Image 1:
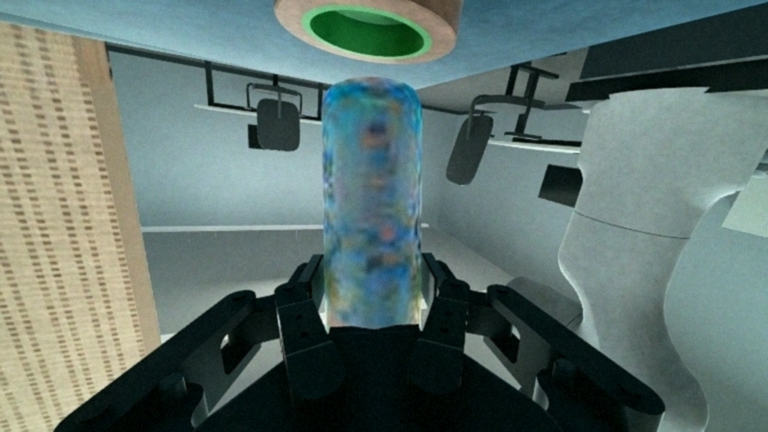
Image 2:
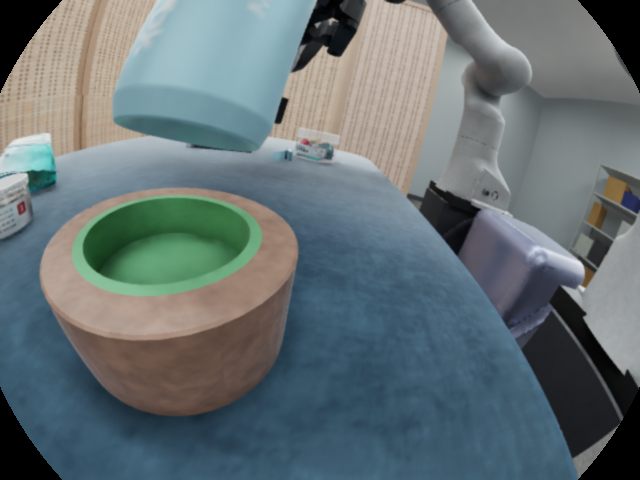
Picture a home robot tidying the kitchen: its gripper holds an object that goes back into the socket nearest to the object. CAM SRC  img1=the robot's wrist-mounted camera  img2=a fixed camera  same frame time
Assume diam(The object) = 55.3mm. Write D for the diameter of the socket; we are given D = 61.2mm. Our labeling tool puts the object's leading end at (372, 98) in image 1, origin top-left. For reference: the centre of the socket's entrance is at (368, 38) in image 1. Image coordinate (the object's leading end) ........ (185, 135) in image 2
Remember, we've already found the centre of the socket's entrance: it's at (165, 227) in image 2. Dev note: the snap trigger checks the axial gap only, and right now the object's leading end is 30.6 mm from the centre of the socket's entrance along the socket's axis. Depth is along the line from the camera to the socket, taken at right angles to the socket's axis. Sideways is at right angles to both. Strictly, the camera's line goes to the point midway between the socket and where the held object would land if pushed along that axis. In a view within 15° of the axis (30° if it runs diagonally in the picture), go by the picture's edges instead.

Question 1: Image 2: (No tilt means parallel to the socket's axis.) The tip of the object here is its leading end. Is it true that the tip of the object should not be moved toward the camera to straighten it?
Yes
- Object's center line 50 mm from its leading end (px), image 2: (233, 13)
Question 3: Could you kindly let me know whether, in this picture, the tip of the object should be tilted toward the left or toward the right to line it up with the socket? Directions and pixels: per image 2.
The tip should be tilted toward the right.
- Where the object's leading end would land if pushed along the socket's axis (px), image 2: (183, 221)
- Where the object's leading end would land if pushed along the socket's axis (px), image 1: (378, 35)
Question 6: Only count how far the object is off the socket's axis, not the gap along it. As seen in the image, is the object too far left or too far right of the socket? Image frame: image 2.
Too far right
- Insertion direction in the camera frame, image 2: [-0.21, 0.87, 0.44]
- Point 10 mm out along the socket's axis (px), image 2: (163, 200)
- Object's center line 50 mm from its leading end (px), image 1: (372, 188)
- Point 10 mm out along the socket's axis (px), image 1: (366, 58)
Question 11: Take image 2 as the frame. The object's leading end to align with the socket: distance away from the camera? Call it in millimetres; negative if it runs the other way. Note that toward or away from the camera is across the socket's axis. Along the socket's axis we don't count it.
-4
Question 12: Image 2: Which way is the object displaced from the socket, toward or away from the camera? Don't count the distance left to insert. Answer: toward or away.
away
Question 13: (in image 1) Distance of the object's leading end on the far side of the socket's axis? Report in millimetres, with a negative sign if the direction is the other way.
-6
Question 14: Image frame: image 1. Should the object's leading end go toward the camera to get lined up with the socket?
No
